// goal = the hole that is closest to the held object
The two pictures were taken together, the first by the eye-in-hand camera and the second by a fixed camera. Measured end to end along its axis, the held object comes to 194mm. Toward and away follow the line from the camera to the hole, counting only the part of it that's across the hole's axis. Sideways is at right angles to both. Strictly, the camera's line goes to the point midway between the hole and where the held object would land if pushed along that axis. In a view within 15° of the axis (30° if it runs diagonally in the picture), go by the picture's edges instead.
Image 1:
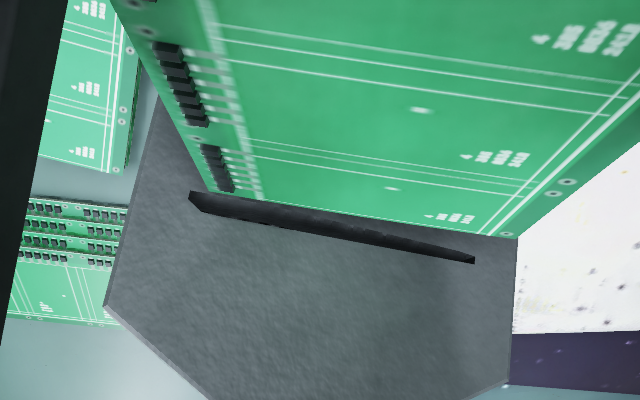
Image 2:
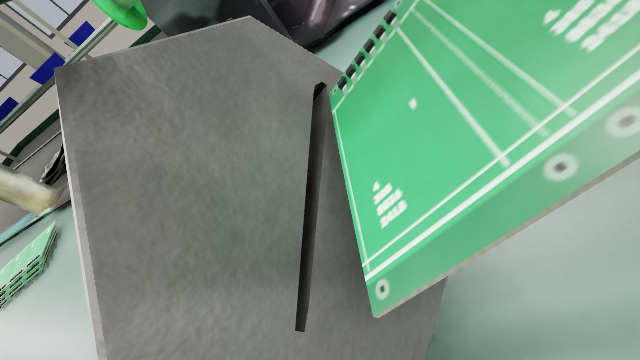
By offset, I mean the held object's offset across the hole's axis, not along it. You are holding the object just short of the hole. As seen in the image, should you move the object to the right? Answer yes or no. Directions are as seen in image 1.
No
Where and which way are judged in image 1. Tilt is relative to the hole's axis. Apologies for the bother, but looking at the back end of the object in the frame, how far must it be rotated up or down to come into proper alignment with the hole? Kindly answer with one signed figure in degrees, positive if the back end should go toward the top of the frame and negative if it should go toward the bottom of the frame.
-3.4°
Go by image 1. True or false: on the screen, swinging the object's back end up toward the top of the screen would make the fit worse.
True
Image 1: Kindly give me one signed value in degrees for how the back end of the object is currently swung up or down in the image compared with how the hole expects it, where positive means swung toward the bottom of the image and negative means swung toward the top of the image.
-3.4°
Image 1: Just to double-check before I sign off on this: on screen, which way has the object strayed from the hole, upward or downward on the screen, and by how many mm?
Upward, 2.0 mm
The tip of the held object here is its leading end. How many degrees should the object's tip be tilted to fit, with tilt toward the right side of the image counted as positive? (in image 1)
-14.9°
